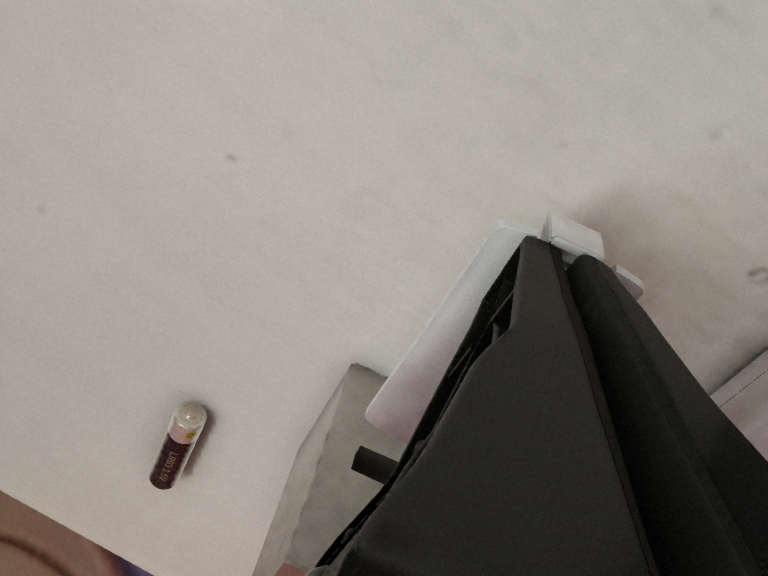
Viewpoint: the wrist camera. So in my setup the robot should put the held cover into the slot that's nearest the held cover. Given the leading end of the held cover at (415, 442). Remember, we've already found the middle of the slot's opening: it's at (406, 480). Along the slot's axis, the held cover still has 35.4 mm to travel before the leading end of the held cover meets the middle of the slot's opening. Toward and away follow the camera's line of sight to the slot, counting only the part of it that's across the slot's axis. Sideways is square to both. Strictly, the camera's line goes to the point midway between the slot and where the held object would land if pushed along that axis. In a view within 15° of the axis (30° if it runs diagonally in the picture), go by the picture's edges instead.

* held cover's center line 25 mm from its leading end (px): (468, 379)
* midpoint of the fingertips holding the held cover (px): (540, 280)
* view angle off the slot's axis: 37°
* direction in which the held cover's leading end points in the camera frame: [-0.36, 0.61, 0.71]
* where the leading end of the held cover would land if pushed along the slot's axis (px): (355, 516)
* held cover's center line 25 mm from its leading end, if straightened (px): (470, 374)
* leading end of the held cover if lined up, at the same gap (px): (470, 406)
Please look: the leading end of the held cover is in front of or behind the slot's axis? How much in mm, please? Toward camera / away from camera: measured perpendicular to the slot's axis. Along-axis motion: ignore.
18.1 mm in front
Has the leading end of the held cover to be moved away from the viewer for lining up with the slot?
yes
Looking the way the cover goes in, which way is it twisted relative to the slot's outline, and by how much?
Counterclockwise, 2°
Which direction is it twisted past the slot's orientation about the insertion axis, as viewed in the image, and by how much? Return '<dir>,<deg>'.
counterclockwise,2
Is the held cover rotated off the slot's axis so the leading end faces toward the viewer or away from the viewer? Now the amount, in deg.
3° away
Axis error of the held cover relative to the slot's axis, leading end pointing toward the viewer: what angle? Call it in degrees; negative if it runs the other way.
-3
